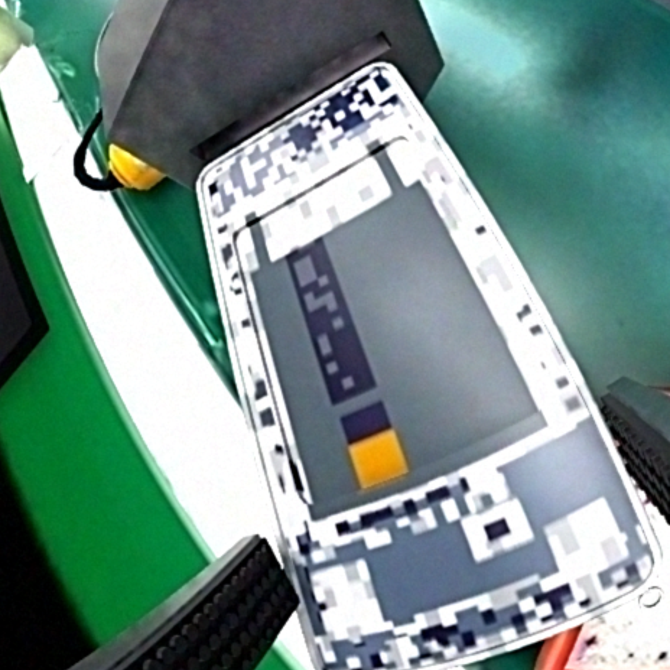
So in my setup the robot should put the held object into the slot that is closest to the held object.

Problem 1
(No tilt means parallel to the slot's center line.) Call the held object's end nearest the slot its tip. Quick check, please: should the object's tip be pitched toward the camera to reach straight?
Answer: Yes
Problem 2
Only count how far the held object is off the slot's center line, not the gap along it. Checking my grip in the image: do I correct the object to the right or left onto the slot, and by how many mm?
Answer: Right, 2 mm
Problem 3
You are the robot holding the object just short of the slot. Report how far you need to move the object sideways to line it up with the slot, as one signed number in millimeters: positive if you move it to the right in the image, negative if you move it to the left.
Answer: +2 mm
